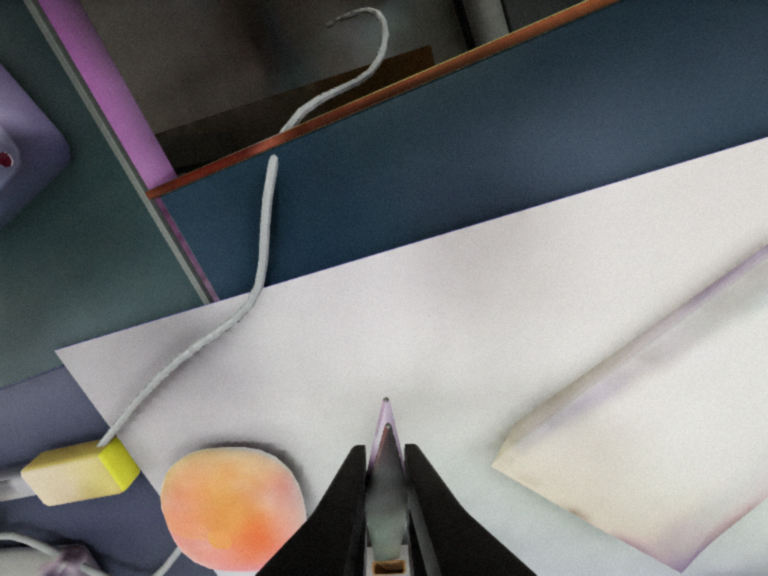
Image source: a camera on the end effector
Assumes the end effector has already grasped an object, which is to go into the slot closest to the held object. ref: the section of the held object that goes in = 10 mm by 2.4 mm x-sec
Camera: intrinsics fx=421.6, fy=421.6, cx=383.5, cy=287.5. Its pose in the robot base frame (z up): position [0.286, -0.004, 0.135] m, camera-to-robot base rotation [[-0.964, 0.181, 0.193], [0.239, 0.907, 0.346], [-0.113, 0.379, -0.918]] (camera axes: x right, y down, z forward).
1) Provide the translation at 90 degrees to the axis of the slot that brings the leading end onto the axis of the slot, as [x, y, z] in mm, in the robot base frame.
[-0.1, 1.2, 2.5]
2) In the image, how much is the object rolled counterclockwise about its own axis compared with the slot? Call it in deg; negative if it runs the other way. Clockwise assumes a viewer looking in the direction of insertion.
4
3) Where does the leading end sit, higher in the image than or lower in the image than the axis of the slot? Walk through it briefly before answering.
Leading end at (386, 557), slot at (388, 567)
Gap along the axis ≈ 3.0 mm
Pushed straight in, it lands at (388, 559)
Its miss has a component of 8.3 px up in the image
Scale that way ≈ 3.02 px/mm
Offset = 8.3 / 3.02 = 2.7 mm
Answer: Higher
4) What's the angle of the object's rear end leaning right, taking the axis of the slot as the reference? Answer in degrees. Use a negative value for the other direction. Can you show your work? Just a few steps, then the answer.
Leading end at (386, 557)
50 mm back along its center line: (386, 527)
If it were straight, that would be at (343, 525)
The difference has a component of 41.5 px right
At about 3.19 px/mm, that's 41.5 / 3.19 = 13.0 mm
Its rear end leans asin(13.0 / 50) = 15° that way, so its leading end points left
Answer: 15
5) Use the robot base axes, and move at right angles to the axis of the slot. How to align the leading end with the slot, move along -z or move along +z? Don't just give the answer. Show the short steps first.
Move right ≈ 0.1 mm, along [-1.00, 0.00, 0.00]
Move down in the image ≈ 2.8 mm, along [0.00, 0.44, 0.90]
z: 0.1 × 0.0 + 2.8 × 0.9 = 2.5 mm
Answer: +z
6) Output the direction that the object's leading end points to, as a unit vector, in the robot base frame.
[0.26, 0.86, -0.44]
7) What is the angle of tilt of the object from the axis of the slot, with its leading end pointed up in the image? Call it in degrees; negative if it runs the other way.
1
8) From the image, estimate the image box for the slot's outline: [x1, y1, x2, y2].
[374, 560, 403, 574]
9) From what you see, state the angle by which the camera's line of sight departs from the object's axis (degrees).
9 degrees
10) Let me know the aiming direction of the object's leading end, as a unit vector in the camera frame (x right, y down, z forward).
[0.00, 0.66, 0.75]
